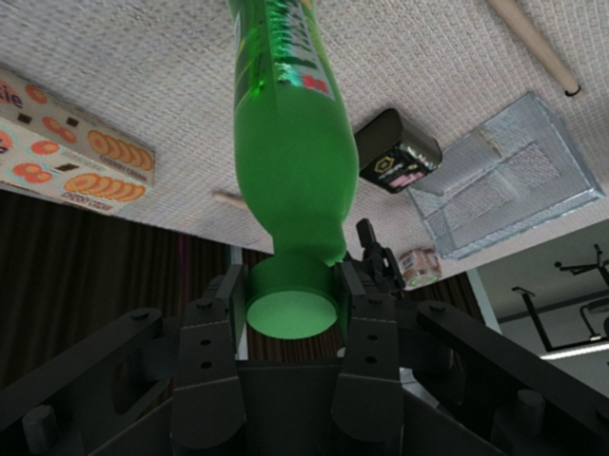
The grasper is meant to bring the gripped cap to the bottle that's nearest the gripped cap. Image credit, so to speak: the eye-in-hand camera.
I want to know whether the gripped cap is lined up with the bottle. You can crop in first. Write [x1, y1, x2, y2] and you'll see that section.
[200, 170, 410, 380]
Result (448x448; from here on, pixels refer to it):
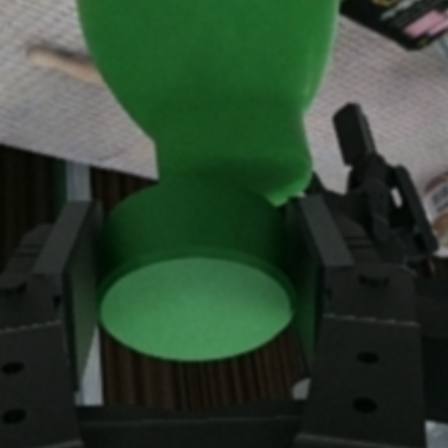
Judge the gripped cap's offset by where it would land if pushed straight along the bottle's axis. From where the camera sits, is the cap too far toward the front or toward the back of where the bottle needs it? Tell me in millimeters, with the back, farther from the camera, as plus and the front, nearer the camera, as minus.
+2.1 mm
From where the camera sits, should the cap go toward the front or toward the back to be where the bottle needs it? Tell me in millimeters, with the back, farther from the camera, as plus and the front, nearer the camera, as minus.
-2.1 mm
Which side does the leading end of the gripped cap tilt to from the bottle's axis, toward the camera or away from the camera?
away
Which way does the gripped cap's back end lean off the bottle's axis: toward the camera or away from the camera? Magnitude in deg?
17° toward
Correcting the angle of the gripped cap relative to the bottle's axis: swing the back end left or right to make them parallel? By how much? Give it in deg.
5° right
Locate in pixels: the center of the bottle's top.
(237, 188)
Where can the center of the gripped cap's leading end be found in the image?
(195, 241)
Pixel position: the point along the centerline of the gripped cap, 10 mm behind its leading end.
(195, 281)
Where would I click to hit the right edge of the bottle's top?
(313, 177)
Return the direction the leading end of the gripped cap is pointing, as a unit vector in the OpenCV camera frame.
[-0.03, -0.70, 0.72]
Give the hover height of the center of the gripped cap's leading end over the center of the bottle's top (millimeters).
10.0
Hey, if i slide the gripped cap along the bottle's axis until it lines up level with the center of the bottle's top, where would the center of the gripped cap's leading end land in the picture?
(190, 198)
